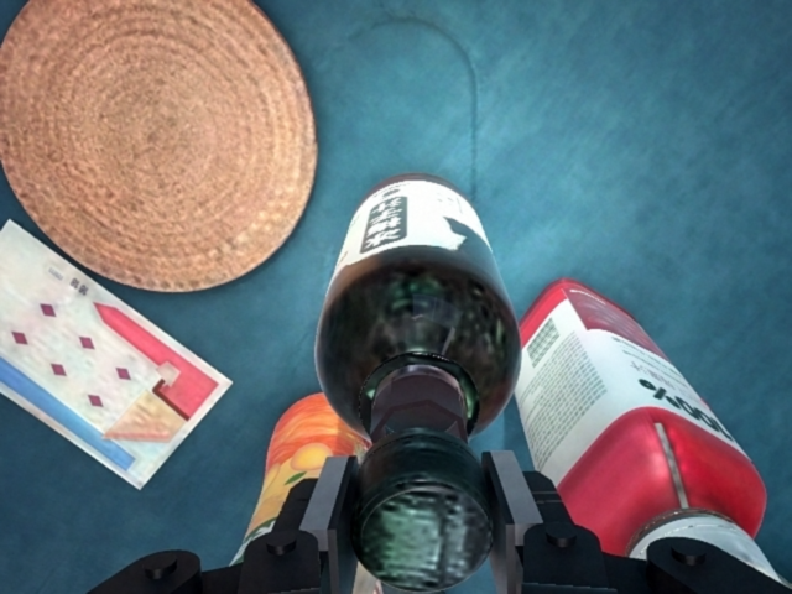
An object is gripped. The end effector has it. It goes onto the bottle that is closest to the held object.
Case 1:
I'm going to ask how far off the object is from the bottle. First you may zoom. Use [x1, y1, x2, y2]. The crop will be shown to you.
[330, 330, 570, 570]
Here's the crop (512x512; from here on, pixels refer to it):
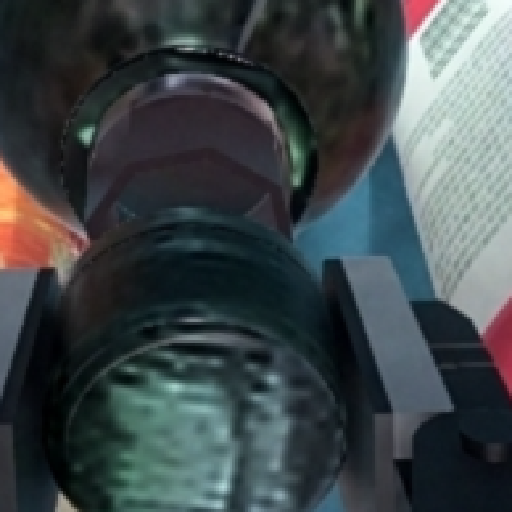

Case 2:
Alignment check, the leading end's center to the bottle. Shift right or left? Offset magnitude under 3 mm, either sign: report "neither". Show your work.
Leading end at (191, 325), bottle at (190, 240)
Gap along the axis ≈ 11.0 mm
Pushed straight on, it lands at (190, 265)
Its miss has a component of 0.9 px left
Scale that way ≈ 8.9 px/mm
Offset = 0.9 / 8.9 = 0.1 mm
So: neither

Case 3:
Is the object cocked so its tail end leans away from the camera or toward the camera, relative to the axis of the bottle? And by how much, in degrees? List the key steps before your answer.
Leading end at (191, 325)
10 mm back along its center line: (194, 387)
If it were straight, that would be at (193, 387)
The difference has a component of 0.5 px away from the camera
At about 8.37 px/mm, that's 0.5 / 8.37 = 0.1 mm
Its tail end leans asin(0.1 / 10) = 1° that way, so its leading end points toward the camera
So: Away, 1°

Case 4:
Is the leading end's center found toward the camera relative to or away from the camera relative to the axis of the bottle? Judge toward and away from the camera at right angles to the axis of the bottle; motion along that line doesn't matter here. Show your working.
Leading end at (191, 325), bottle at (190, 240)
Gap along the axis ≈ 11.0 mm
Pushed straight on, it lands at (190, 265)
Its miss has a component of 24.8 px away from the camera
Scale that way ≈ 7.64 px/mm
Offset = 24.8 / 7.64 = 3.2 mm
So: Away
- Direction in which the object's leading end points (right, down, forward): [0.01, -0.35, 0.94]
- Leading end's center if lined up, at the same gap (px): (191, 299)
